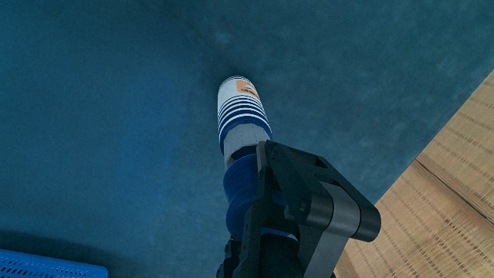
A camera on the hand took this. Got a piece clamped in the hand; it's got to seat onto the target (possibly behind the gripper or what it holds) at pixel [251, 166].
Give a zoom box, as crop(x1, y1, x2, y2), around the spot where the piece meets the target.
crop(190, 120, 290, 220)
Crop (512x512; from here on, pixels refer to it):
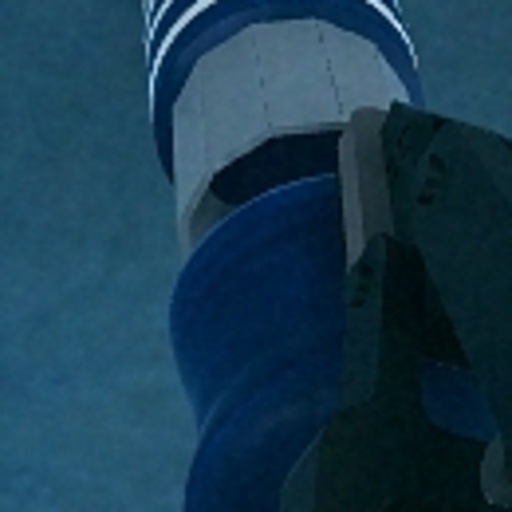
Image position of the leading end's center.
[332, 310]
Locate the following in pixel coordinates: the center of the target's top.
[313, 240]
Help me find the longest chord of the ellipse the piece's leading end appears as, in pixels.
329
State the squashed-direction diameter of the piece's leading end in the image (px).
250
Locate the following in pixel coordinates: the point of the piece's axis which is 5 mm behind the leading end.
[339, 333]
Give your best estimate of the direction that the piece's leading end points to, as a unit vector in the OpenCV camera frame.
[-0.17, -0.51, 0.85]
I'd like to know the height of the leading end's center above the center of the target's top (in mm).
10.7
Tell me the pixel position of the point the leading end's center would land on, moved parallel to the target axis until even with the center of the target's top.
[323, 266]
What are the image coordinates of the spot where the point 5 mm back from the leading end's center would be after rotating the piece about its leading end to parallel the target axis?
[336, 332]
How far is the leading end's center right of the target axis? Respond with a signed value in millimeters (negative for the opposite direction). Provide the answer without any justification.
0.6
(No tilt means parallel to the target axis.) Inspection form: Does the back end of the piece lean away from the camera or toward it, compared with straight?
The back end leans 3° away from the camera.
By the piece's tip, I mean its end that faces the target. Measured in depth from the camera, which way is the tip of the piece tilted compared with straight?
Toward the camera
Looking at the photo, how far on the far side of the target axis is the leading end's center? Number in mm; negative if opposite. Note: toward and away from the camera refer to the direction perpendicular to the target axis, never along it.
4.9
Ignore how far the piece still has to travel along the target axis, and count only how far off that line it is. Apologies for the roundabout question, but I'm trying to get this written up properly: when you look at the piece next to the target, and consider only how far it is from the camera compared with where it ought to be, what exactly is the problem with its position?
It's too far from the camera
